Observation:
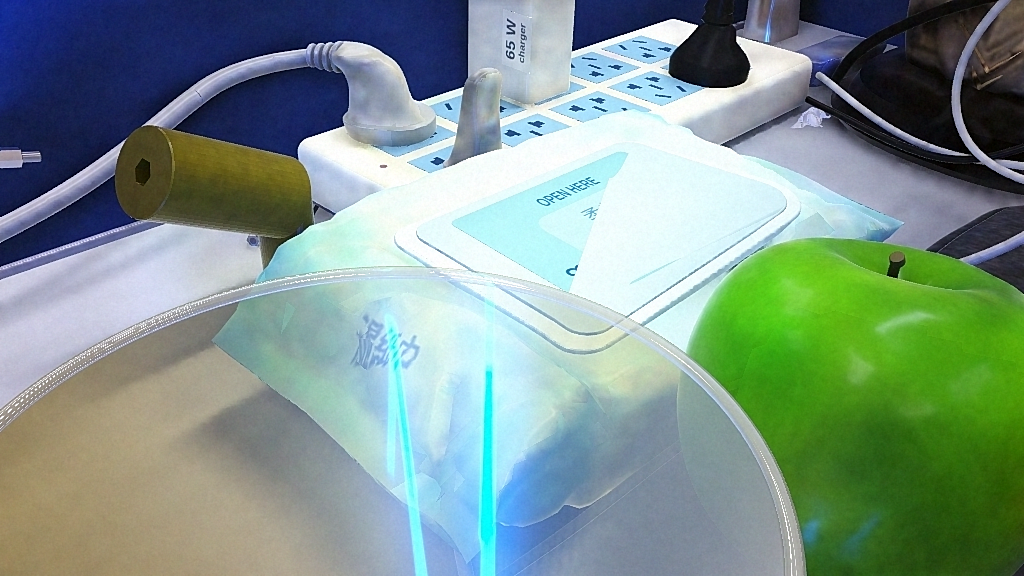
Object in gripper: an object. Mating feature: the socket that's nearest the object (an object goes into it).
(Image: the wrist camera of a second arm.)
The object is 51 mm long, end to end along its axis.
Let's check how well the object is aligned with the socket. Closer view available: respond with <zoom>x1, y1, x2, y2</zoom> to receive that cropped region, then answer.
<zoom>0, 50, 220, 270</zoom>
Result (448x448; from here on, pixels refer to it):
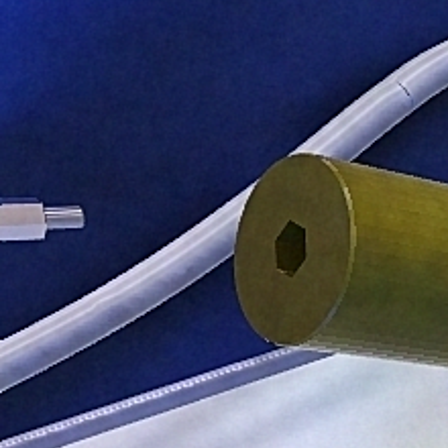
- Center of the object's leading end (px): (81, 216)
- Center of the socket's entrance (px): (290, 249)
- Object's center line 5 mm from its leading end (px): (40, 218)
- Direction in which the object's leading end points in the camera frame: [0.74, -0.13, 0.66]
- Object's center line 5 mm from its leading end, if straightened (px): (44, 209)
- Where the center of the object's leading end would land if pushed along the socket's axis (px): (308, 256)

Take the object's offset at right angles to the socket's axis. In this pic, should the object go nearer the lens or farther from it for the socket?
Farther

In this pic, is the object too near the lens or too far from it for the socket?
Too near

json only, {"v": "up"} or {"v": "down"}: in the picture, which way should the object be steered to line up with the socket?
{"v": "up"}

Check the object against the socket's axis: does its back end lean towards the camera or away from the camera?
Away

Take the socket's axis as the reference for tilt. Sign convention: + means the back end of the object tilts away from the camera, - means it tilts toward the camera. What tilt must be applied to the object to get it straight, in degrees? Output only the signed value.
-12

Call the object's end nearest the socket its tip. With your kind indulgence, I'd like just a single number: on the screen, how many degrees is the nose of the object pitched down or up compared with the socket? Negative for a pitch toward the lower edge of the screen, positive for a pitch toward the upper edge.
+13°

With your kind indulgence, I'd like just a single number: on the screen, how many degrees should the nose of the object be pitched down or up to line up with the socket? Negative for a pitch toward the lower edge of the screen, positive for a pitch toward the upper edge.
-13°
